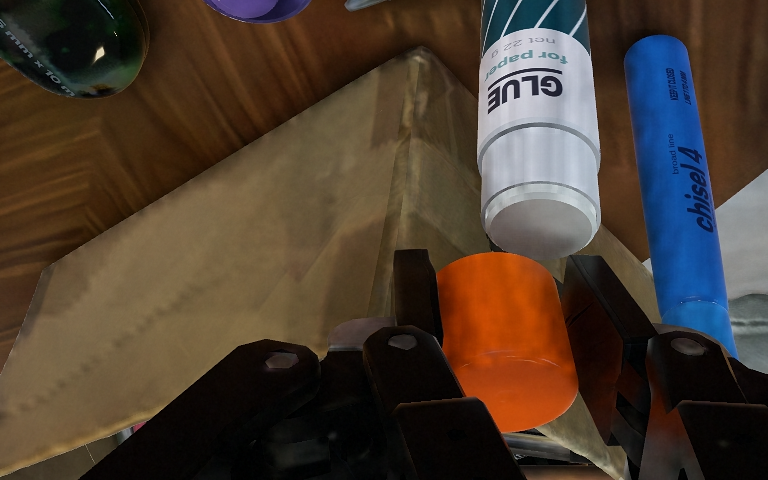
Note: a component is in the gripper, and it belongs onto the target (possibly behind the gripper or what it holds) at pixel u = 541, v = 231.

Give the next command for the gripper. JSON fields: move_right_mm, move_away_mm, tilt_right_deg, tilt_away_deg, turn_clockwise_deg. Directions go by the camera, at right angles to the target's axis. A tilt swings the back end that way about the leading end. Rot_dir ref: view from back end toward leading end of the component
{"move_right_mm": 10.5, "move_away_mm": -8.5, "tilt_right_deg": -7, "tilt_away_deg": 7, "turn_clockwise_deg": 0}
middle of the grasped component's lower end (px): [490, 296]
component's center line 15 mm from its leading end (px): [497, 353]
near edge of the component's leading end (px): [487, 250]
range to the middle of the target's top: 17.2 cm
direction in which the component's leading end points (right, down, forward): [-0.01, -0.71, 0.71]
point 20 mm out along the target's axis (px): [543, 313]
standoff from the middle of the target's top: 10.6 mm
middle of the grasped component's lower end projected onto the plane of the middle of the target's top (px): [491, 255]
